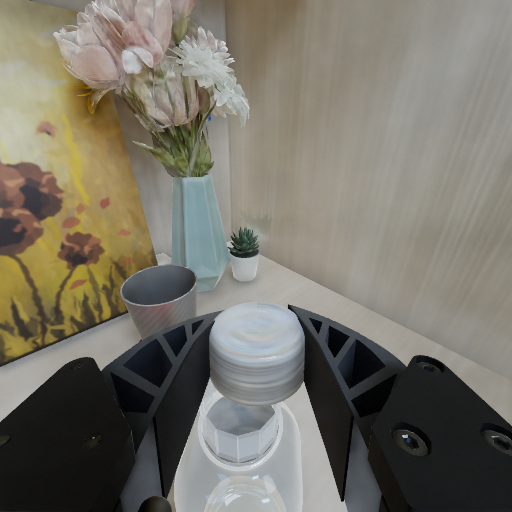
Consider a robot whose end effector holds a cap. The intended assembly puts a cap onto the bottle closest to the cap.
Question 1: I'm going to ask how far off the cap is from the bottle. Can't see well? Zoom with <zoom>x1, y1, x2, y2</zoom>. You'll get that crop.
<zoom>160, 270, 340, 450</zoom>
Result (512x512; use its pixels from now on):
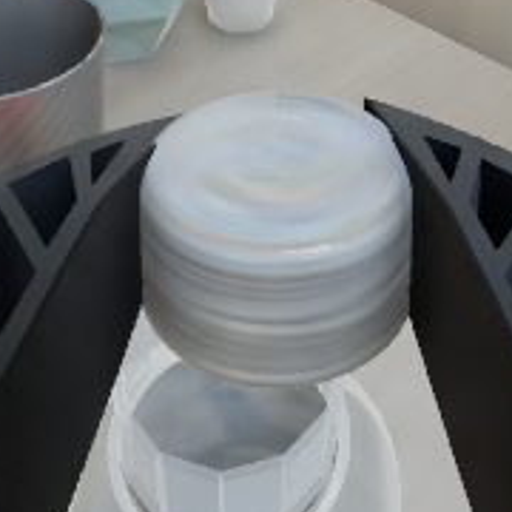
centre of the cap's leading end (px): (277, 270)
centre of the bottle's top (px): (228, 352)
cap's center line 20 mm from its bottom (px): (276, 158)
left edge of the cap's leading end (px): (141, 274)
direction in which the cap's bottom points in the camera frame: [0.01, 0.94, 0.33]

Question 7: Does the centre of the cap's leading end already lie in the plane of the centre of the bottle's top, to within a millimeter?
no
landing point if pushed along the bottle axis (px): (276, 312)

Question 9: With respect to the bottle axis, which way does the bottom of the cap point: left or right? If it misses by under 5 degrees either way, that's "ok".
ok

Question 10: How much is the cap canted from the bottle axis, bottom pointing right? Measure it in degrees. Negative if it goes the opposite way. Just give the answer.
1

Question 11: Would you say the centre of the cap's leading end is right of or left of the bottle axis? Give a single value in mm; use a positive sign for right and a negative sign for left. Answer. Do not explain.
7.3

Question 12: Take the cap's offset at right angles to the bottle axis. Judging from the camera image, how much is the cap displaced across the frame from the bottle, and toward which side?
7.3 mm toward the right

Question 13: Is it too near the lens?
No

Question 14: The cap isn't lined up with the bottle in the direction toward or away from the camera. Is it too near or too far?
Too far

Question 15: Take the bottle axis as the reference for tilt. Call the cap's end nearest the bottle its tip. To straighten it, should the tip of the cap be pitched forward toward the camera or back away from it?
The tip should be pitched back away from the camera.

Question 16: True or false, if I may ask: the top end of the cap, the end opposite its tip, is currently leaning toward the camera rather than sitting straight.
False
